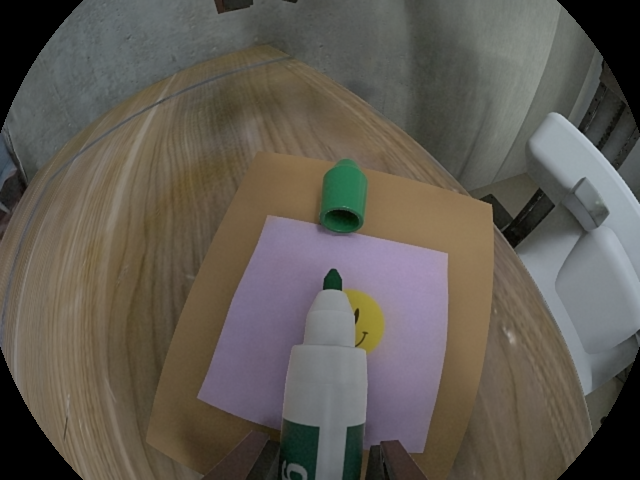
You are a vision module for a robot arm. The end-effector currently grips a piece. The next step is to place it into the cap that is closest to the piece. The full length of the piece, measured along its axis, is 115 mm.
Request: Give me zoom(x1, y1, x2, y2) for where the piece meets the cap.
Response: zoom(160, 140, 460, 440)
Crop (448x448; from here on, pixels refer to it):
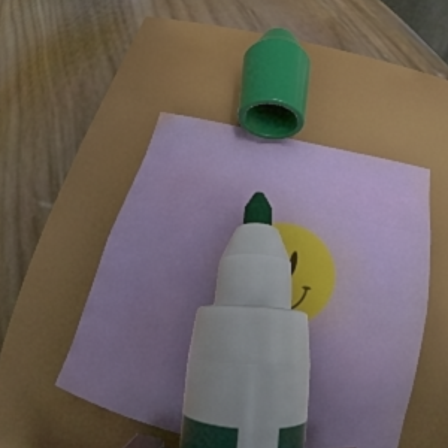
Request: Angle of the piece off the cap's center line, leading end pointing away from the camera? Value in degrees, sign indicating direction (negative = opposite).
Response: 3
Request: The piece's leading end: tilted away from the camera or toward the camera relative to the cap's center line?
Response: away
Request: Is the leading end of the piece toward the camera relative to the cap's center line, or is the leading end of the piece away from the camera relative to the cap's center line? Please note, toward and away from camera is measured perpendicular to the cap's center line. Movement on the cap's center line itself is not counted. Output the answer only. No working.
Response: toward
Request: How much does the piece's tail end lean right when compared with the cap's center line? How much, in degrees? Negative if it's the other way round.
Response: 4
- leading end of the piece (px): (259, 193)
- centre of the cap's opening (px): (270, 121)
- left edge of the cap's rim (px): (244, 118)
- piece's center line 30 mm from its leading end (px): (248, 369)
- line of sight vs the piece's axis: 63 degrees
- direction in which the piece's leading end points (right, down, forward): [0.07, -0.83, 0.56]
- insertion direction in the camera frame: [0.14, -0.85, 0.51]
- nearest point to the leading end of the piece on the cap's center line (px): (260, 211)
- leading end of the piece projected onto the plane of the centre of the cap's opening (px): (270, 96)
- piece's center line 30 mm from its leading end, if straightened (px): (234, 367)
